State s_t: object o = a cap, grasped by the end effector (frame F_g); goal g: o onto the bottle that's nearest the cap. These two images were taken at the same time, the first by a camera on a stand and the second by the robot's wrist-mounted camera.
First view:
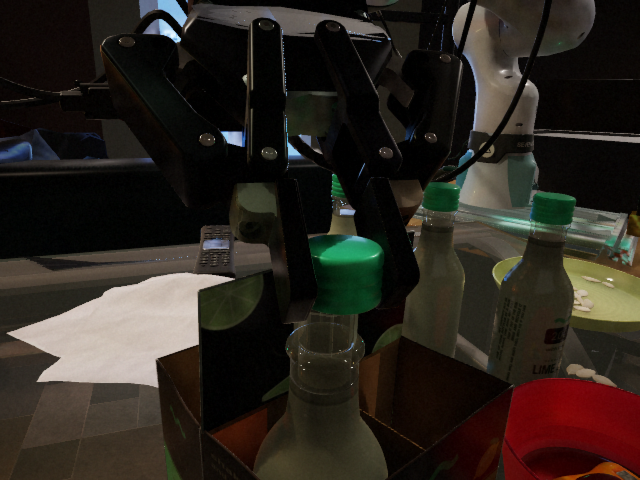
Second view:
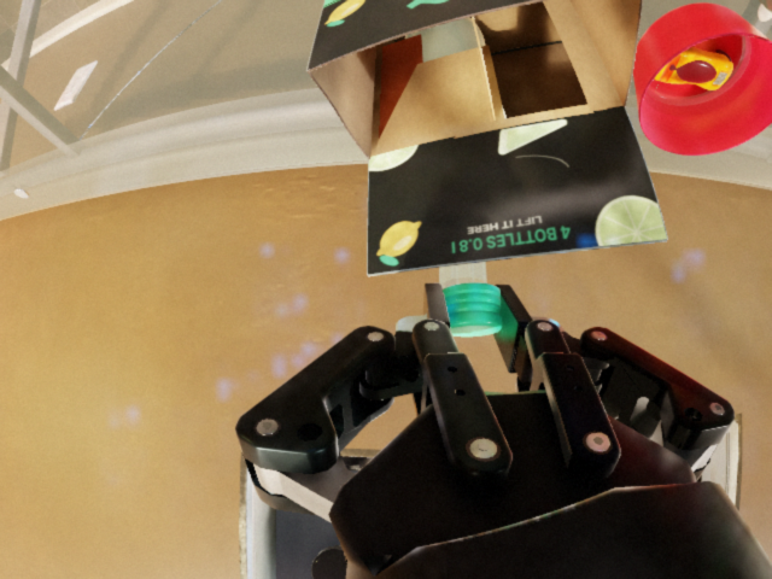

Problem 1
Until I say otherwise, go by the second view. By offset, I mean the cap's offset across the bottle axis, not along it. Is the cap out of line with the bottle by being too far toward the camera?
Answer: No

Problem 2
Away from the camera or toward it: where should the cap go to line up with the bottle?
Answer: Toward it

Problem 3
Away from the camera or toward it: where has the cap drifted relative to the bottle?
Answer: Away from it

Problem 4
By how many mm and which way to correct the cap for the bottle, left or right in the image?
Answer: 2.5 mm left
